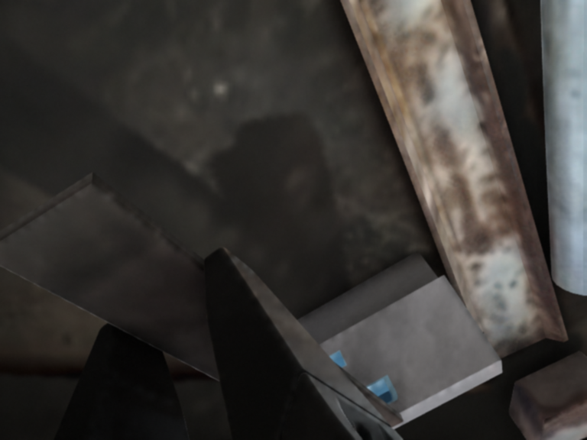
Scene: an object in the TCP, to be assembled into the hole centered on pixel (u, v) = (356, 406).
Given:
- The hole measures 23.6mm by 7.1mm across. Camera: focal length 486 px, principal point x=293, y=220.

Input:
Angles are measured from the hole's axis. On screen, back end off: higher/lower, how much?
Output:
Higher, 11°
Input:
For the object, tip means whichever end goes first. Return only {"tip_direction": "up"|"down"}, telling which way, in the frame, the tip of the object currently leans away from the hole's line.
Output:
{"tip_direction": "down"}
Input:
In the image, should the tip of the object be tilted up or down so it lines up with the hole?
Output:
up
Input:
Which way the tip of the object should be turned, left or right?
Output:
It should be turned to the left.
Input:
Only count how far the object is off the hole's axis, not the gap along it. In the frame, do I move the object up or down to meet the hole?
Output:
up
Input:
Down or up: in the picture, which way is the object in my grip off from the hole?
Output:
down
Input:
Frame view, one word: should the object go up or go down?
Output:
up
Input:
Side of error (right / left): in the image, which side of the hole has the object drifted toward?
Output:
Right
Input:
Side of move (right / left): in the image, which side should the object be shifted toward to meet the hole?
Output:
Left
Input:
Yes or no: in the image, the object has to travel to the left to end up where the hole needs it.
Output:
Yes
